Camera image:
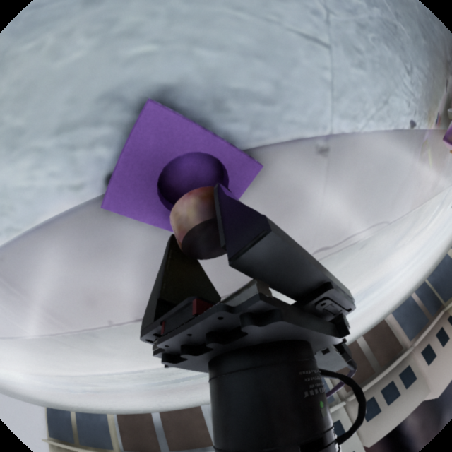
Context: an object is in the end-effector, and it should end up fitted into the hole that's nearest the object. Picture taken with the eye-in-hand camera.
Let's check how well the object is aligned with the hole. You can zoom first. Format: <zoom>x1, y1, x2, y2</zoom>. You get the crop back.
<zoom>140, 120, 310, 290</zoom>
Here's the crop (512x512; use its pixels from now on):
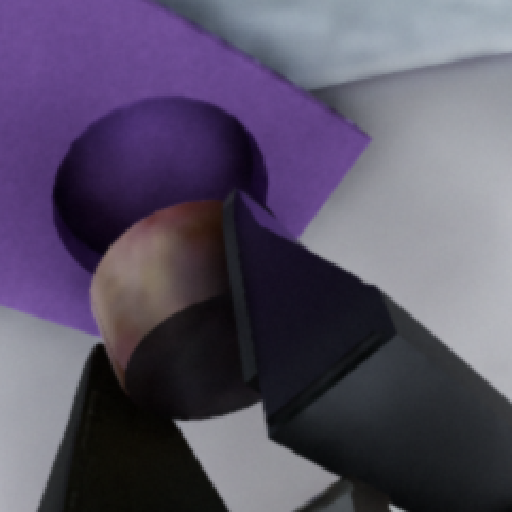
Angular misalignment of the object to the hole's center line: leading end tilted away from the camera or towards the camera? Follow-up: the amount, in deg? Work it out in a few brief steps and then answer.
If it were straight, the object would be seen about 37° from end-on
It's seen about 47° from end-on
Its back end leans 47 - 37 = 10° away from the camera, so its leading end points towards the camera
Final answer: 10 degrees towards
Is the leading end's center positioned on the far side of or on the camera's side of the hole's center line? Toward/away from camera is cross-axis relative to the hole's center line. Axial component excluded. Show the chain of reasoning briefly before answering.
Leading end at (191, 277), hole at (162, 200)
Gap along the axis ≈ 9.6 mm
Pushed straight in, it lands at (184, 258)
Its miss has a component of 61.9 px away from the camera
Scale that way ≈ 3.1 px/mm
Offset = 61.9 / 3.1 = 20.0 mm
Final answer: far side
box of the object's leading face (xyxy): [92, 196, 285, 343]
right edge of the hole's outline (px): (265, 164)
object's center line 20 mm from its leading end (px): (211, 332)
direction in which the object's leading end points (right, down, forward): [-0.32, -0.72, 0.61]
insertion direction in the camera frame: [-0.29, -0.61, 0.74]
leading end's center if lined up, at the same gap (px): (168, 217)
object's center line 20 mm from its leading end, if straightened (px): (208, 323)
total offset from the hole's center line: 20.0 mm
